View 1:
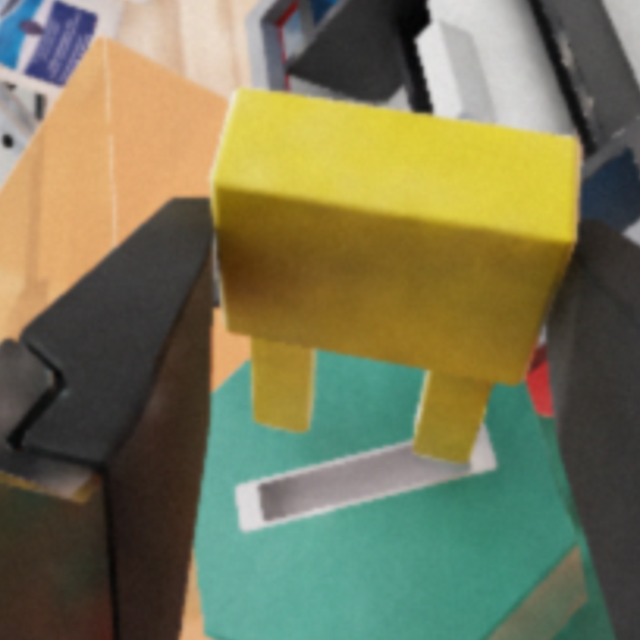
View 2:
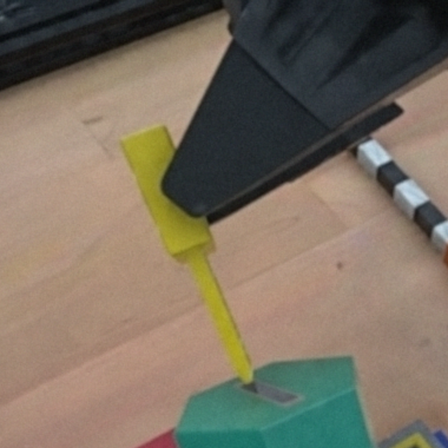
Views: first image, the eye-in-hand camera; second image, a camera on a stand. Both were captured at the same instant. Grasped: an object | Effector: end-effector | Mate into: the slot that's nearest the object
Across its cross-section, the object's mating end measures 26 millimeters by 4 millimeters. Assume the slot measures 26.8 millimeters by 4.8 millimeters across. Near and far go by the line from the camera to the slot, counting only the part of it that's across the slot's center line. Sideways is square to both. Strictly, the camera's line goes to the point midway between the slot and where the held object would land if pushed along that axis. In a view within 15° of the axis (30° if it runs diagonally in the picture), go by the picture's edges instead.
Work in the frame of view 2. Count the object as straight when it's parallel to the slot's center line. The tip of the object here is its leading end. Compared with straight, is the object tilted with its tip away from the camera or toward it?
It's tilted with its tip toward the camera.
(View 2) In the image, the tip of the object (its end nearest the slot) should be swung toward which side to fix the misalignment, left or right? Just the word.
left
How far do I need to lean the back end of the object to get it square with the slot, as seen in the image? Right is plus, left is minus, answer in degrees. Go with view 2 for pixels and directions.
5°
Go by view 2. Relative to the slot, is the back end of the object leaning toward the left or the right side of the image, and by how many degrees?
Toward the left side, 5 degrees
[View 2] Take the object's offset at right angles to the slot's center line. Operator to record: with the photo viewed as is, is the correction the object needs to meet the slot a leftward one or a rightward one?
Rightward
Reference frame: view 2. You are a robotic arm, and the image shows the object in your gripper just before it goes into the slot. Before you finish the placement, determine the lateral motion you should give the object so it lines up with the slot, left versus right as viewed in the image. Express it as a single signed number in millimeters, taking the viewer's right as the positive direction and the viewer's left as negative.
+3.3 mm
